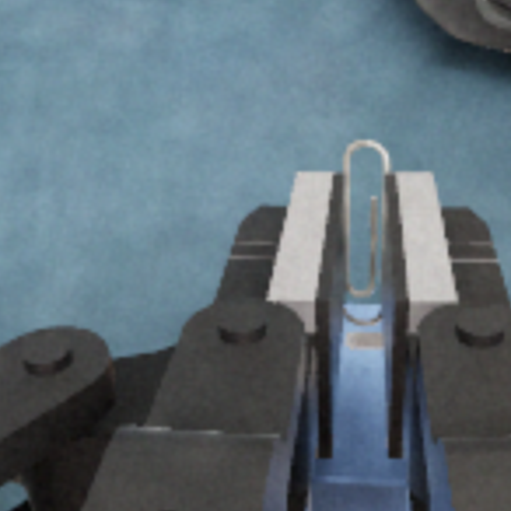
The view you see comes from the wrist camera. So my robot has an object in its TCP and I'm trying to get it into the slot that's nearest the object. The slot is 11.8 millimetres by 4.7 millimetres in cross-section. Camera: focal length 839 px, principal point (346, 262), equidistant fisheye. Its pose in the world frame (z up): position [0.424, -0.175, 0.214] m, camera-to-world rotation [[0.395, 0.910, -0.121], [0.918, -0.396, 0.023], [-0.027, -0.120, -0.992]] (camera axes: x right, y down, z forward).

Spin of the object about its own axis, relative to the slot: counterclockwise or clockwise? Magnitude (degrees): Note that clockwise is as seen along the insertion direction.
Can't tell exactly from this view: probably between 24° clockwise and 7° counterclockwise. I'd look again from closer, or from another side.
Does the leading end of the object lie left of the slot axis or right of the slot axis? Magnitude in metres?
Left, 0.0040 m
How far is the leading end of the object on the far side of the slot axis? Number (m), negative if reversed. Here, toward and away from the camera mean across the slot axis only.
-0.0119
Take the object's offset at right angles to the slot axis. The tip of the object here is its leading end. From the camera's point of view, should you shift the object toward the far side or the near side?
The far side
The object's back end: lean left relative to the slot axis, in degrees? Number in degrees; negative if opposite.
0
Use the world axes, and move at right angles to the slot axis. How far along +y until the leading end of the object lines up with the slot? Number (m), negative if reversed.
0.0064
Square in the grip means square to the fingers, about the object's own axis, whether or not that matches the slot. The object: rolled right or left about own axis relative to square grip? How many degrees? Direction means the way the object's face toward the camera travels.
Hard to tell from this view: somewhere between 32° left and 0°. I'd look again from closer, or from another side.
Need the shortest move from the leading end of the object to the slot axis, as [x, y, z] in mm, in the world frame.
[-4.1, 6.4, -10.0]
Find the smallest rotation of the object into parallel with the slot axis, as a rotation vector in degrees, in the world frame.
[0, 1, 0]
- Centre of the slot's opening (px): (384, 341)
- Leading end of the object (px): (361, 325)
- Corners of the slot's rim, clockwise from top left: (351, 332), (418, 335), (418, 349), (350, 346)
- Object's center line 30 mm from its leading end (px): (364, 139)
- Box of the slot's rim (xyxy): [350, 332, 418, 349]
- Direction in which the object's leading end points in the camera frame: [-0.01, 0.90, 0.43]
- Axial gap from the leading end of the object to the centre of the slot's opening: 0.0099 m
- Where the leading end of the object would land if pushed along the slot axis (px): (359, 378)
